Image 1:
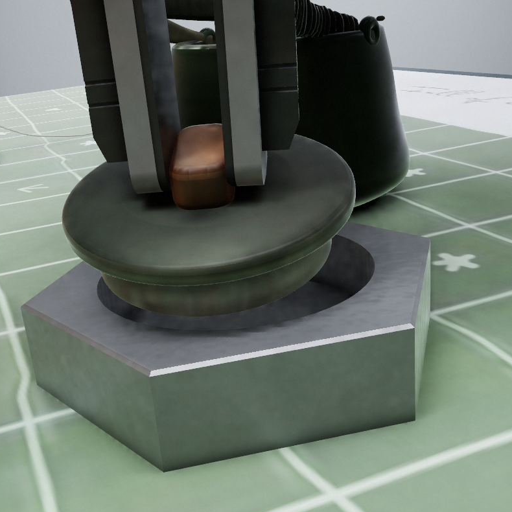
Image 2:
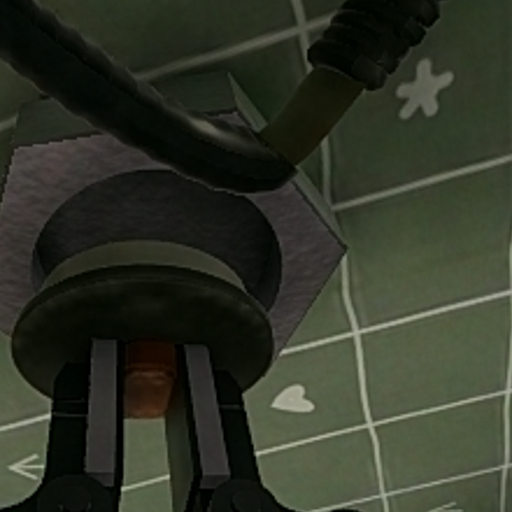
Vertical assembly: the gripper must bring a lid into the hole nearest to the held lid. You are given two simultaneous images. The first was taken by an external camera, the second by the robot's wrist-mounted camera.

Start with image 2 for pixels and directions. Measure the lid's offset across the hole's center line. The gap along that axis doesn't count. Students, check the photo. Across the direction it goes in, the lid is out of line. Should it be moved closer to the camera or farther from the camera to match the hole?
Closer
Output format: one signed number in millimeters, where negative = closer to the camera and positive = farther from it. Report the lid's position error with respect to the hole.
2.9
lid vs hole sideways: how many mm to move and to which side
3.8 mm, right
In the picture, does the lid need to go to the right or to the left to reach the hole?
It needs to go to the right.
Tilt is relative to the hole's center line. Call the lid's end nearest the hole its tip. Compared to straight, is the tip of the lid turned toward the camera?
Yes
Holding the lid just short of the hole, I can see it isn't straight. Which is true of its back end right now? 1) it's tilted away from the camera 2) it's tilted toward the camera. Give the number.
1
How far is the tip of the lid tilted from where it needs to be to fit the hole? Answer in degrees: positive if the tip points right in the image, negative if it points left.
+2°
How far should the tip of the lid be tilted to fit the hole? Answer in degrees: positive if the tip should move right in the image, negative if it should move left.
-2°
